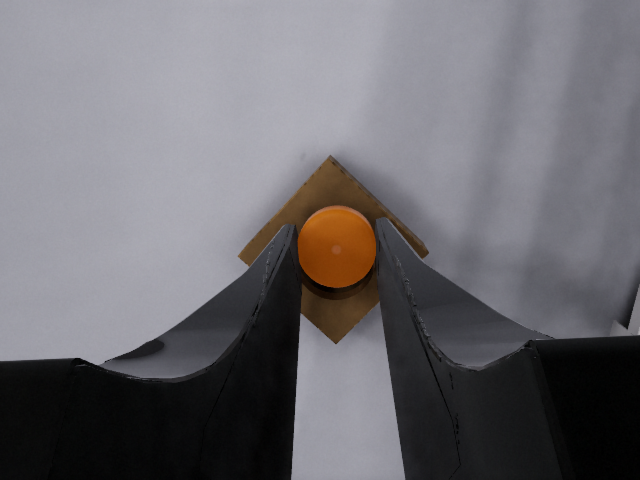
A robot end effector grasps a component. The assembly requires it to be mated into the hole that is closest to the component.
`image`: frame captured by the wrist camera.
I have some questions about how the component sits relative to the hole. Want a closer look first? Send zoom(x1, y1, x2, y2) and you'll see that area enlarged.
zoom(240, 130, 430, 320)
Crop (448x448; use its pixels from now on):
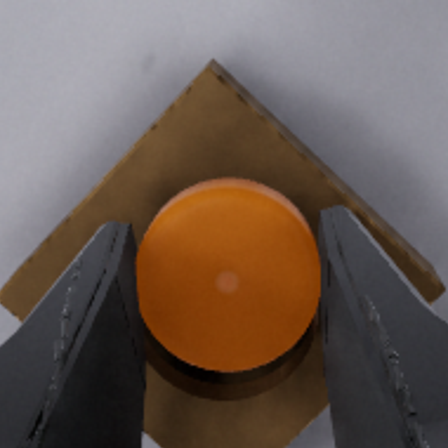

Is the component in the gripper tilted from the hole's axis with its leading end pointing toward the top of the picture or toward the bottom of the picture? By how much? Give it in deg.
4 degrees down

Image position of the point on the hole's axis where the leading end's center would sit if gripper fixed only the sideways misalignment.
(223, 321)

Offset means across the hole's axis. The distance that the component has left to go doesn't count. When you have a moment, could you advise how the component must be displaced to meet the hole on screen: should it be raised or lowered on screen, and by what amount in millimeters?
Lowered, 6.6 mm

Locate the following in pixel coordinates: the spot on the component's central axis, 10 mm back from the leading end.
(227, 280)

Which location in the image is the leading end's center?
(229, 267)

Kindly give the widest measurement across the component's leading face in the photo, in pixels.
179

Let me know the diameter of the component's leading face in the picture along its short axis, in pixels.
175

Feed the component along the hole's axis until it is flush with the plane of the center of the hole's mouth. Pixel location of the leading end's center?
(230, 258)

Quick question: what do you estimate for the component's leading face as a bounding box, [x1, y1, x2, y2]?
[140, 177, 319, 354]

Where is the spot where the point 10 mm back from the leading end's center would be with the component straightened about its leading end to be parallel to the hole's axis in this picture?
(227, 286)

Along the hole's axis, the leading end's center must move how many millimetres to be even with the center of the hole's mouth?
Hard to tell when looking along the axis: roughly 0 to 11 mm. A side view would help.
